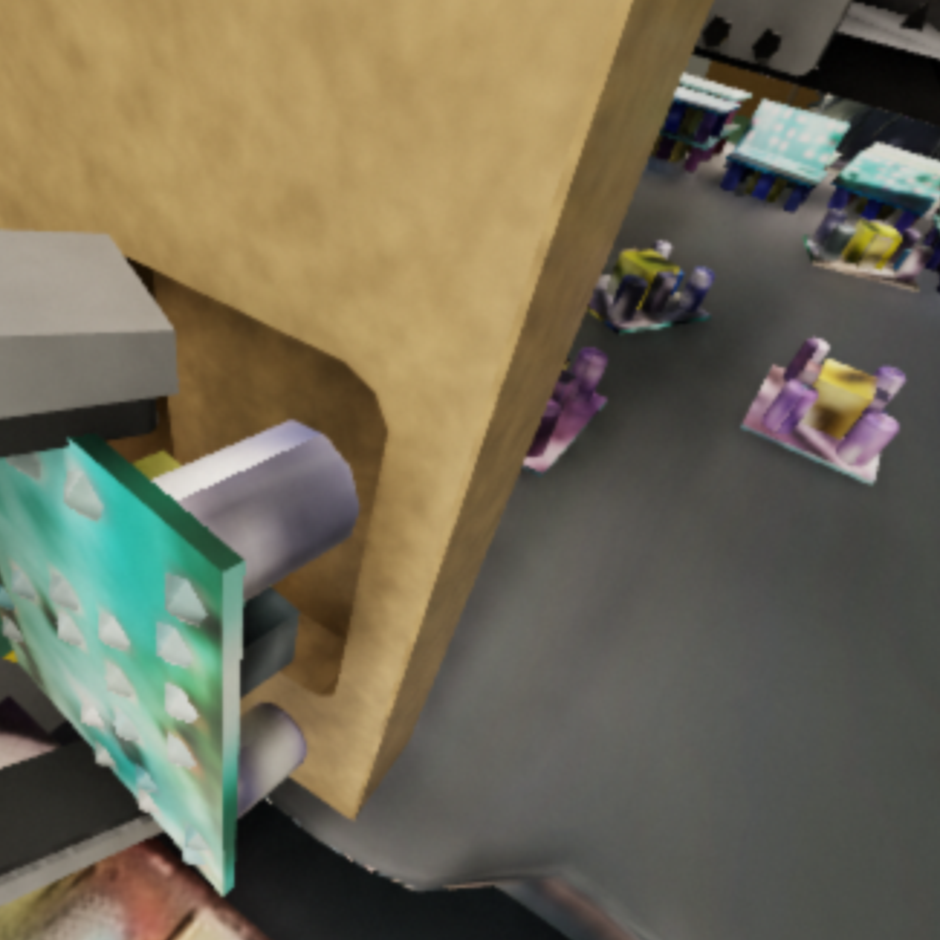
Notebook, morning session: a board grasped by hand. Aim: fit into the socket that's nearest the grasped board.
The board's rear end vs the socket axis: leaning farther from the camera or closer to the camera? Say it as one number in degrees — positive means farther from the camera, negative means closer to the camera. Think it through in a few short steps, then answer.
Leading end at (218, 558)
10 mm back along its center line: (137, 603)
If it were straight, that would be at (149, 615)
The difference has a component of 2.2 px farther from the camera
At about 3.99 px/mm, that's 2.2 / 3.99 = 0.6 mm
Its rear end leans asin(0.6 / 10) = 3° that way, so its leading end points closer to the camera
Answer: 3
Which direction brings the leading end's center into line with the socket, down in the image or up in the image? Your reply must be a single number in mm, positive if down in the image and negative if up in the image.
-3.8
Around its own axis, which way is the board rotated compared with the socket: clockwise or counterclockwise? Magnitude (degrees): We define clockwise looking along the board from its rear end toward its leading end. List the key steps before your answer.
Across its leading end, its midline runs from (122, 473) to (333, 658)
Matched to the socket, that would run from (122, 474) to (333, 658)
So it's rolled about 0°
Answer: 0°
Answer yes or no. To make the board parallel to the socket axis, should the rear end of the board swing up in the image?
no
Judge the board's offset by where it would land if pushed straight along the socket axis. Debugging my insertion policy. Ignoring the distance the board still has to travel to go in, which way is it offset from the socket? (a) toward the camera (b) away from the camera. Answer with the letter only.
a
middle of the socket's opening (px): (223, 511)
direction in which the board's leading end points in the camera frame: [0.66, -0.48, 0.58]
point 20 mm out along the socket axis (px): (89, 613)
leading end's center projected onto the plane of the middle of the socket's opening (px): (264, 521)
